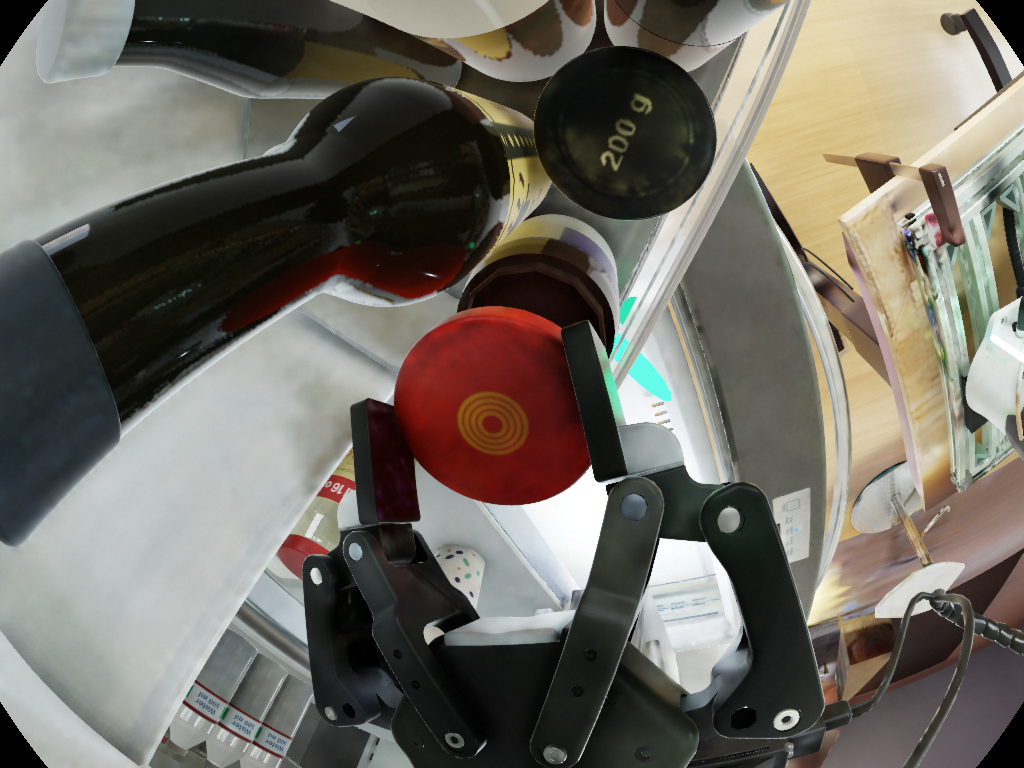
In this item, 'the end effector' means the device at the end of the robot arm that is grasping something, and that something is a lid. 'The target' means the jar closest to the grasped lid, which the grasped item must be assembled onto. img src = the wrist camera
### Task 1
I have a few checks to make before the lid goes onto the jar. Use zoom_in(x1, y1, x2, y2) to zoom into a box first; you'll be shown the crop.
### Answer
zoom_in(280, 120, 680, 520)
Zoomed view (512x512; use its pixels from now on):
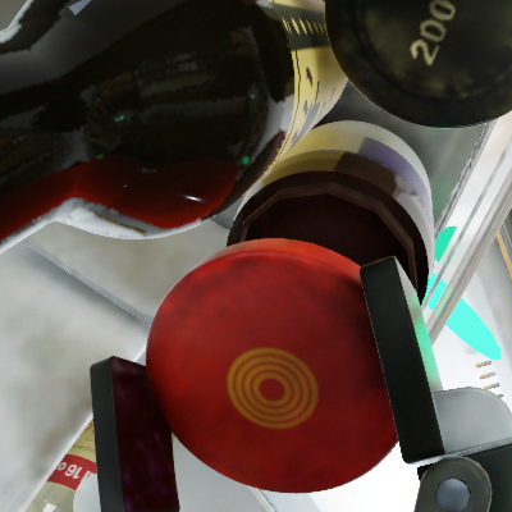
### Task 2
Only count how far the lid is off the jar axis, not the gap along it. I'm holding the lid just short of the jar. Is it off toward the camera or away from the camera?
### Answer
It's off away from the camera.
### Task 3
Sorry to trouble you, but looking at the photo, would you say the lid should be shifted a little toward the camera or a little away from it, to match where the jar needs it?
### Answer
toward
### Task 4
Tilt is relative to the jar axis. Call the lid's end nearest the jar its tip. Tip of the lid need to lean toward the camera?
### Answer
Yes
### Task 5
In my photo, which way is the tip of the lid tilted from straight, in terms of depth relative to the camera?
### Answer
Away from the camera
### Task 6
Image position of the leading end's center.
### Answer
[282, 367]
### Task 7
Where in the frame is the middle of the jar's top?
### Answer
[319, 281]
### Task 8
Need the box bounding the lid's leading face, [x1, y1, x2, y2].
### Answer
[160, 237, 416, 470]
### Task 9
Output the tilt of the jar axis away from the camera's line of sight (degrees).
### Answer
27.8°
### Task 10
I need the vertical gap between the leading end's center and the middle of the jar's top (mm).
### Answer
37.5 mm
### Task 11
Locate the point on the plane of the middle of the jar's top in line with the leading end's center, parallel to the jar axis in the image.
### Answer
[312, 296]
